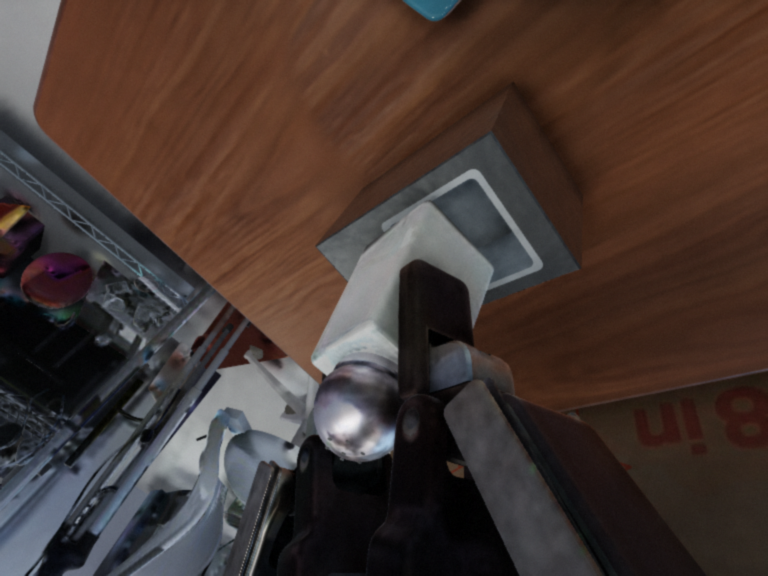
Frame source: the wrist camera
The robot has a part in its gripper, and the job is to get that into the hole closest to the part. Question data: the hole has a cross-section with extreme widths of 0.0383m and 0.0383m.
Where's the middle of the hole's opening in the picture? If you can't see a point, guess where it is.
(458, 245)
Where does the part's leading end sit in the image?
(428, 256)
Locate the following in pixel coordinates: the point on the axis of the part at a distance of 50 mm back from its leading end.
(384, 359)
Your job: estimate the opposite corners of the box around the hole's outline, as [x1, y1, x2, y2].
[387, 175, 536, 300]
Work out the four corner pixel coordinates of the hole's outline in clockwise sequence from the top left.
(387, 227), (473, 175), (536, 264), (447, 300)
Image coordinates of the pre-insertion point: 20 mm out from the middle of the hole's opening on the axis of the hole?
(445, 279)
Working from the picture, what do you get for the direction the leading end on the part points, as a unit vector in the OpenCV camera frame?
[0.32, -0.63, 0.71]
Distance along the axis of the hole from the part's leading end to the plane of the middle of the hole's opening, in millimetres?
3.9 mm
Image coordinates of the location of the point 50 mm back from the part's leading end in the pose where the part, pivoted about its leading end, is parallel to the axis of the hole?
(381, 356)
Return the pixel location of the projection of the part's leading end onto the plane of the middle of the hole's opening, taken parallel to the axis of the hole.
(431, 250)
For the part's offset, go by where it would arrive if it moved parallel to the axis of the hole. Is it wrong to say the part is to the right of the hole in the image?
Yes
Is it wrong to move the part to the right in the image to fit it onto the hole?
No
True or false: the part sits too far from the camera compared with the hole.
True
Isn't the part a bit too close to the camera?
No
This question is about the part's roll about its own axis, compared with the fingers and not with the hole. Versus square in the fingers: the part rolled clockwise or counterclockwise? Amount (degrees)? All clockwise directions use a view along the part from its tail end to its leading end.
Clockwise, 1.1°
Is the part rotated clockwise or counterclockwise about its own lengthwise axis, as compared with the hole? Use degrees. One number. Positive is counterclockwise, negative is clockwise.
5.8
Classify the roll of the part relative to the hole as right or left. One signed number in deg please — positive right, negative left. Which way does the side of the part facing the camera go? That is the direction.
-5.8
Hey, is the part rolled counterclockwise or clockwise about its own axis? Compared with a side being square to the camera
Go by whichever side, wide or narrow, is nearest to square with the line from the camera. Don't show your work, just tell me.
Clockwise
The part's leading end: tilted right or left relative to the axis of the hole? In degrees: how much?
Left, 1.2°
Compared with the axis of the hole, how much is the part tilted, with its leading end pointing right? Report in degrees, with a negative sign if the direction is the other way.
-1.2
